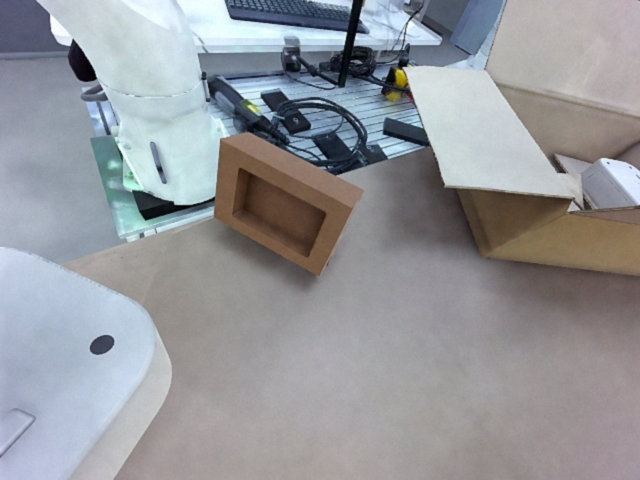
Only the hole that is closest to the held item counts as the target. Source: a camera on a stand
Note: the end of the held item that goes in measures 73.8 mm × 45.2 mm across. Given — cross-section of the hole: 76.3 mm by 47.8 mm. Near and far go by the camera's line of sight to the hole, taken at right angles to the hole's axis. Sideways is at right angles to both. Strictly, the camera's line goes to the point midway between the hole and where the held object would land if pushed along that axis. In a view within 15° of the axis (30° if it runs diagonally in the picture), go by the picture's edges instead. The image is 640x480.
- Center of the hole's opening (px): (275, 214)
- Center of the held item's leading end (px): (103, 303)
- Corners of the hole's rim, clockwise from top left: (238, 166), (327, 212), (307, 258), (231, 216)
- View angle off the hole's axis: 40 degrees
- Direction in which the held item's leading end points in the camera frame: [0.30, -0.66, 0.69]
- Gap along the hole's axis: 119.7 mm
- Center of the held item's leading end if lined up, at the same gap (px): (129, 331)
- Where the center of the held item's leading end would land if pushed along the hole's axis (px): (266, 197)
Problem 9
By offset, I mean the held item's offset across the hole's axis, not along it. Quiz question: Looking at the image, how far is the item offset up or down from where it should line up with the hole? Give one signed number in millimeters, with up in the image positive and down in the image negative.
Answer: +14.8 mm
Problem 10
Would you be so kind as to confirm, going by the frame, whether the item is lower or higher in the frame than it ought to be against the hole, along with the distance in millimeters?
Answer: Higher, 14.8 mm
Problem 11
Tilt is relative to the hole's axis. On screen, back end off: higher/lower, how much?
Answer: Lower, 11°
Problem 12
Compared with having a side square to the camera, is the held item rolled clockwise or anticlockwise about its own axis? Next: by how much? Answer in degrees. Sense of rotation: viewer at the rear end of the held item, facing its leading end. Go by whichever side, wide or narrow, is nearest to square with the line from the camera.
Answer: Anticlockwise, 30 degrees
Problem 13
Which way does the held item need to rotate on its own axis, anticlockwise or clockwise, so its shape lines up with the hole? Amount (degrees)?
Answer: Anticlockwise, 3 degrees
